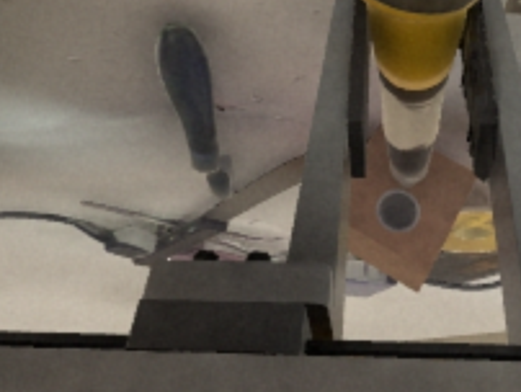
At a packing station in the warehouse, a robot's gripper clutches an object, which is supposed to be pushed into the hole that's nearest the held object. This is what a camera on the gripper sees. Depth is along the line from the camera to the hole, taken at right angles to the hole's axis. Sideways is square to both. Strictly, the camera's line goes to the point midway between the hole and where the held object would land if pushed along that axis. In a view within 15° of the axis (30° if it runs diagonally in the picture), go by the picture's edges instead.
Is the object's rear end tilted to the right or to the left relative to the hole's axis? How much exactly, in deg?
left, 6°

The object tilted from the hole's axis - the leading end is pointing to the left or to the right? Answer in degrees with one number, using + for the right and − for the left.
6

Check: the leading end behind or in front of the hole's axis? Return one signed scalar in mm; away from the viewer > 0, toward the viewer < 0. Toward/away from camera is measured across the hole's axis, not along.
8.5

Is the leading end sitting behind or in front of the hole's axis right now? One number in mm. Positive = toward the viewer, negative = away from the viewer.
-8.5

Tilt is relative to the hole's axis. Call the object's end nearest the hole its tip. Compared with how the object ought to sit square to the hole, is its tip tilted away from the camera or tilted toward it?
Away from the camera

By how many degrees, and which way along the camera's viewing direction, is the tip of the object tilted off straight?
2° away from the camera

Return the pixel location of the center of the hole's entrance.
[398, 210]

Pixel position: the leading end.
[408, 180]

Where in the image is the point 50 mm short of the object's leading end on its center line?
[410, 119]

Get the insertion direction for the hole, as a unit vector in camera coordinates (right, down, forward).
[-0.06, 0.54, 0.84]

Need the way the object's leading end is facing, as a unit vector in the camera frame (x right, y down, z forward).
[0.05, 0.54, 0.84]

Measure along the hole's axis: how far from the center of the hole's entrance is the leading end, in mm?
Can't tell exactly from this far: probably 0 to 17 mm. A closer look would help.

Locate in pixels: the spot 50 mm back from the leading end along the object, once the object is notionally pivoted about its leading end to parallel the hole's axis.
[429, 118]

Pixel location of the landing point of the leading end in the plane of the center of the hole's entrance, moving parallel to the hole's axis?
[404, 190]
